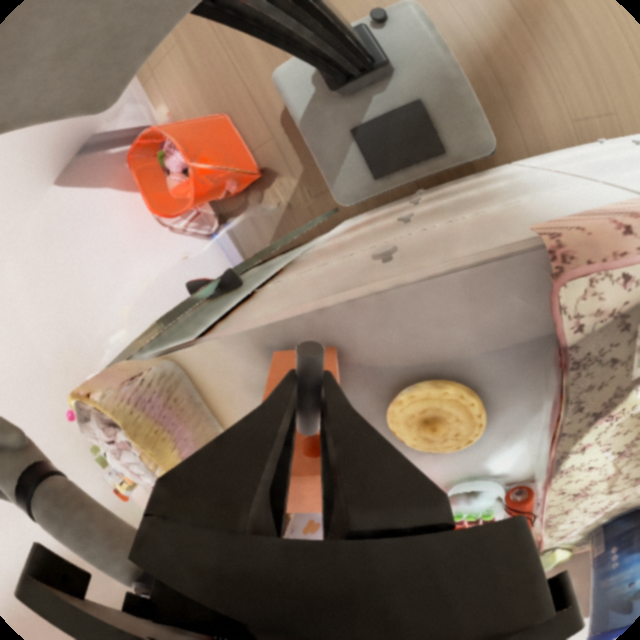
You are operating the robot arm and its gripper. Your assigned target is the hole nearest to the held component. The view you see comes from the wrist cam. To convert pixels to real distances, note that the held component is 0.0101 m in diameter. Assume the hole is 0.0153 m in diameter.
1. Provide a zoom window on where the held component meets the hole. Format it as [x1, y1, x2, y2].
[240, 360, 410, 530]
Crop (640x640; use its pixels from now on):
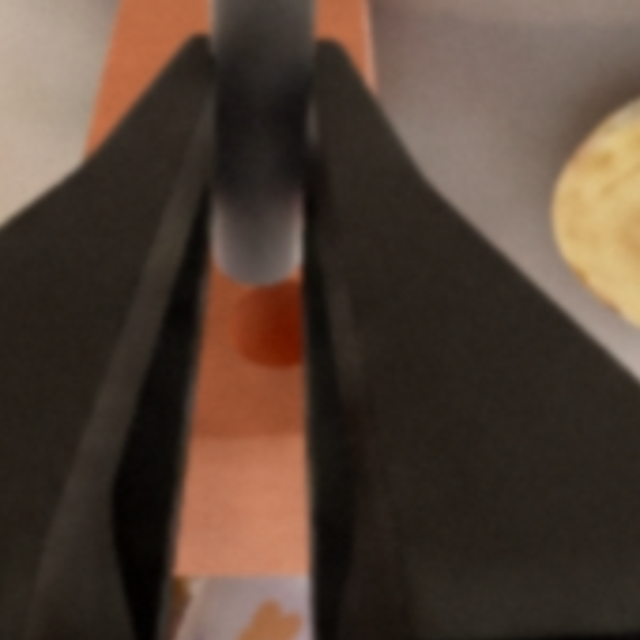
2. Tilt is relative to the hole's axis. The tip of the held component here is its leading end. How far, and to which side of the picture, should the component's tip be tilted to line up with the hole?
9° to the right
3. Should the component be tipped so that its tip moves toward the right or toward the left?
Its tip should move toward the right.
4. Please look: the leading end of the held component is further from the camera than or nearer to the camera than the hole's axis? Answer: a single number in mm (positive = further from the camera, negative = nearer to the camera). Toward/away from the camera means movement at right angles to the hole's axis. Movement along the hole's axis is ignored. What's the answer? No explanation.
-8
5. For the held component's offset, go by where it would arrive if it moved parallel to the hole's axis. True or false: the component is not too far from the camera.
True
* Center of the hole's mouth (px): (282, 322)
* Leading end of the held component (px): (257, 259)
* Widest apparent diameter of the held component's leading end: 87 px
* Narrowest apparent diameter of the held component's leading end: 67 px
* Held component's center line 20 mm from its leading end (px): (260, 142)
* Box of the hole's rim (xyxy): [227, 279, 338, 368]
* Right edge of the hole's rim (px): (337, 310)
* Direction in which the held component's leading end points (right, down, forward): [-0.04, 0.86, 0.52]
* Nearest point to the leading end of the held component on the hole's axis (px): (257, 207)
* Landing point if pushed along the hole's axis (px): (284, 372)
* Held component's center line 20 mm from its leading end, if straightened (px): (230, 141)
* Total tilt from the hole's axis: 9°
